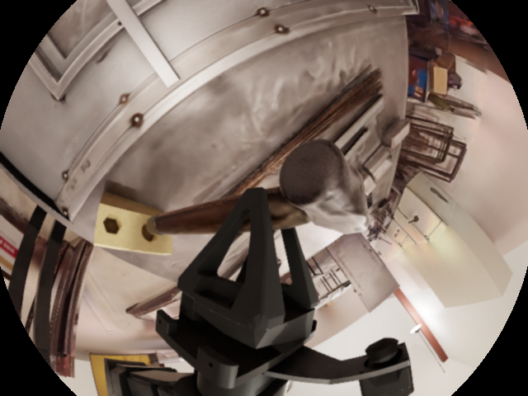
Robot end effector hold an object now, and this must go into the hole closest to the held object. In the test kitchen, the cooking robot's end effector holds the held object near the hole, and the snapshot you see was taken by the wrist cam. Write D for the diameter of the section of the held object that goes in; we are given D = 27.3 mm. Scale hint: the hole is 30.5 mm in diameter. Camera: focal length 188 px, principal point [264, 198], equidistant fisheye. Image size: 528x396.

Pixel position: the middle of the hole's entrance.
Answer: [150, 231]

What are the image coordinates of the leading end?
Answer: [154, 225]

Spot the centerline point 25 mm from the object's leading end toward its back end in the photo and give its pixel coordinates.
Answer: [161, 224]

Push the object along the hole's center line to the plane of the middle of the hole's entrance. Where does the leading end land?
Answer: [149, 227]

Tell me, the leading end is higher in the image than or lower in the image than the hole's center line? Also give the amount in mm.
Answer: Higher, 6.1 mm

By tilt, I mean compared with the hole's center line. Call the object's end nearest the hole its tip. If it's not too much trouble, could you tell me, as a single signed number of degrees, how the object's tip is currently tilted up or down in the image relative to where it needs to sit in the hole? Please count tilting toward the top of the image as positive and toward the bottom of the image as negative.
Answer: +7°

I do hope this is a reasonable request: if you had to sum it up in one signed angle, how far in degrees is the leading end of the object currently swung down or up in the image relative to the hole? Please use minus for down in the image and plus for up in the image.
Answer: +7°
